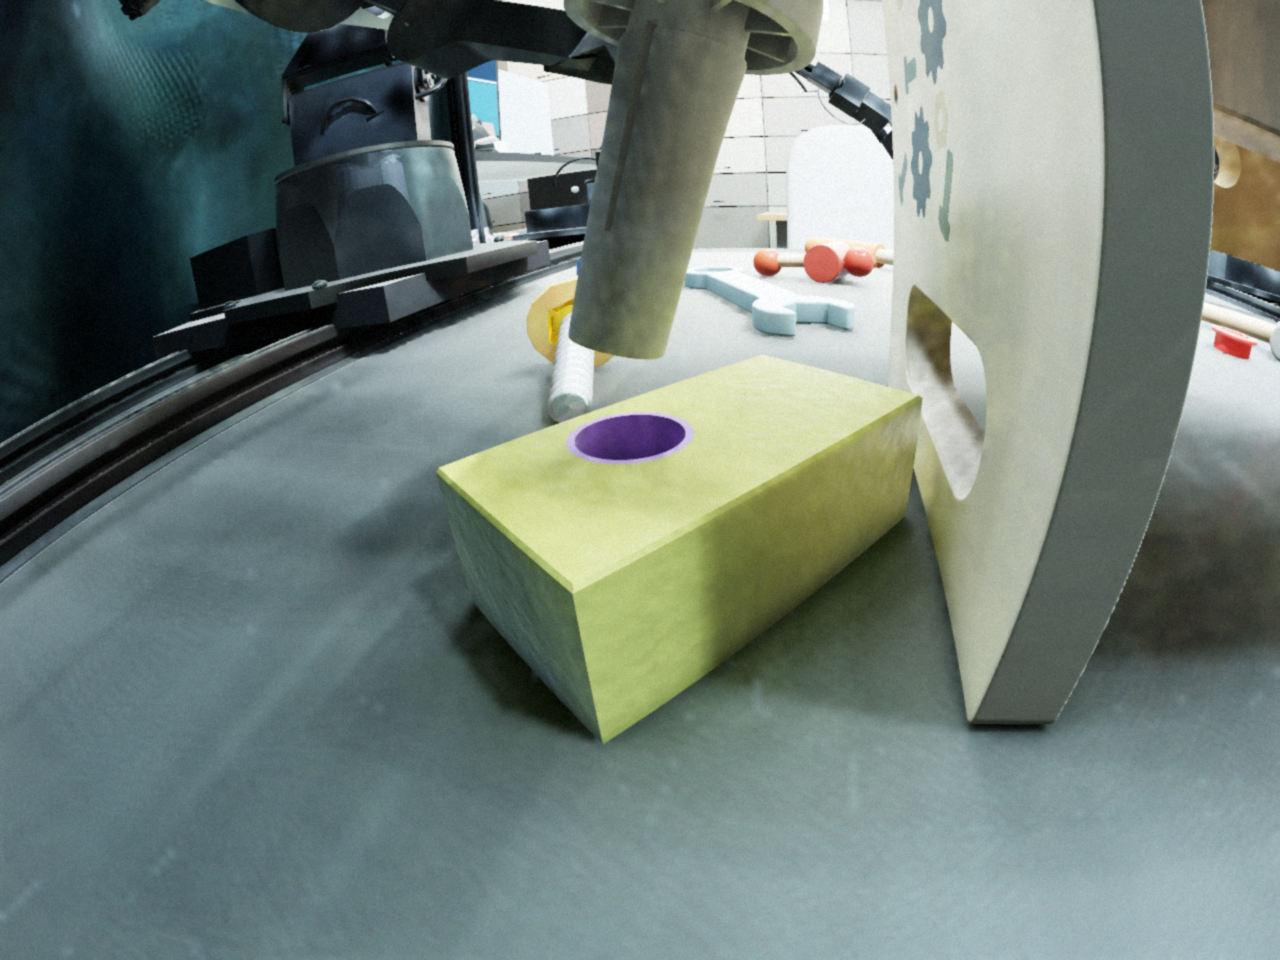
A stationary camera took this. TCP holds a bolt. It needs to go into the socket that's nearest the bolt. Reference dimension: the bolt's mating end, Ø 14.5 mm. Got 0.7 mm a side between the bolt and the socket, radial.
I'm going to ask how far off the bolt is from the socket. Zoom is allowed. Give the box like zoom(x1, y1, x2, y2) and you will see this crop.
zoom(270, 0, 930, 660)
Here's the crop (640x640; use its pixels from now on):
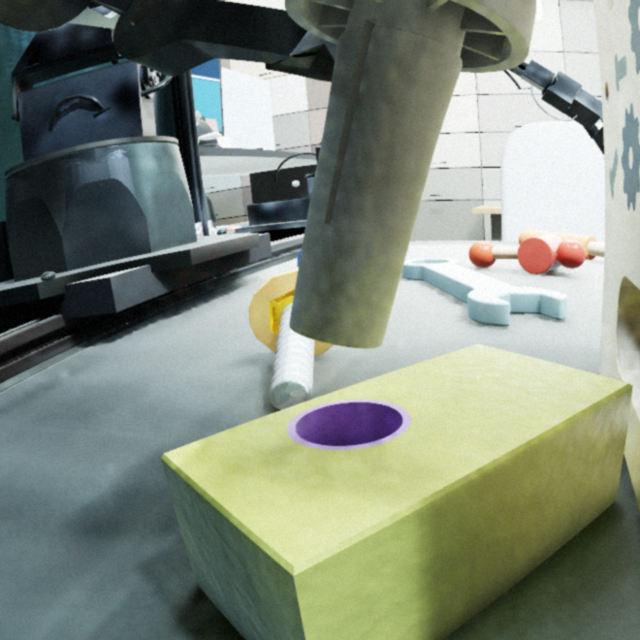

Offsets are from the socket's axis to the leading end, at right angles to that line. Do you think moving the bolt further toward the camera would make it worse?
No

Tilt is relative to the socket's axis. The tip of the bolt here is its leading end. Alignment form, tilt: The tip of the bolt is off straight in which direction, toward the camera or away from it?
The tip is off straight by 2° toward the camera.

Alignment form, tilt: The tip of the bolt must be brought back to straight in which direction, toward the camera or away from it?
The tip must be brought back 2° away from the camera.
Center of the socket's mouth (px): (348, 422)
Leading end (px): (335, 335)
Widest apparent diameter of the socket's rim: 108 px
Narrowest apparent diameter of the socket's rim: 43 px
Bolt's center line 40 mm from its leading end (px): (396, 66)
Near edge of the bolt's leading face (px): (336, 346)
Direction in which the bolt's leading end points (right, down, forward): [-0.21, 0.89, 0.41]
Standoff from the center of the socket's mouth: 12.3 mm
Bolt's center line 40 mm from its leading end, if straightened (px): (310, 58)
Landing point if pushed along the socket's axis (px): (343, 413)
